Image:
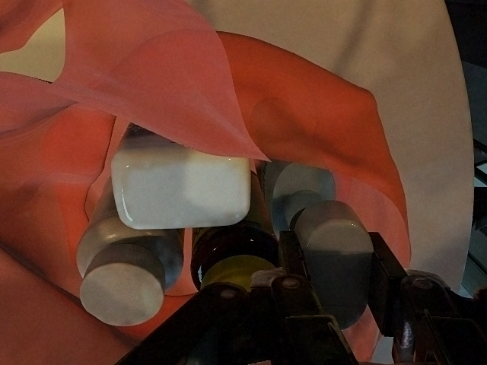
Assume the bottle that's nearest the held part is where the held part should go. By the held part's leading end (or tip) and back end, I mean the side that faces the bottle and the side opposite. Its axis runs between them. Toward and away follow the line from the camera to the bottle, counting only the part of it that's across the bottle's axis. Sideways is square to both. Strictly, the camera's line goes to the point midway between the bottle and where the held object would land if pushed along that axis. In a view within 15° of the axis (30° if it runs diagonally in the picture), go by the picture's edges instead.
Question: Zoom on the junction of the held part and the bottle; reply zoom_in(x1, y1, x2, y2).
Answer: zoom_in(210, 180, 390, 360)
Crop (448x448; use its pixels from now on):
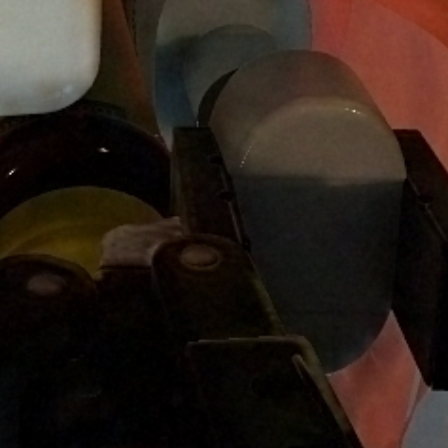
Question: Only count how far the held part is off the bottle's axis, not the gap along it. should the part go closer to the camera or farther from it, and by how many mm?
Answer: closer to the camera, 10.5 mm
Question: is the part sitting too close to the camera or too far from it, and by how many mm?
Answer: too far from the camera, 10.5 mm
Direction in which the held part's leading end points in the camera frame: [0.01, -0.29, 0.96]
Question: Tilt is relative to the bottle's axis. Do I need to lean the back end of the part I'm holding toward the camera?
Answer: No.
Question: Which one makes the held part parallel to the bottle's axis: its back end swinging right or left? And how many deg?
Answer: Right, 1°
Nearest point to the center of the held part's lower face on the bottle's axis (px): (261, 134)
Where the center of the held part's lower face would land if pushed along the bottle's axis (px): (276, 158)
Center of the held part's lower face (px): (286, 181)
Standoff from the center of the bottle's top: 0.0063 m
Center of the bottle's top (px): (251, 112)
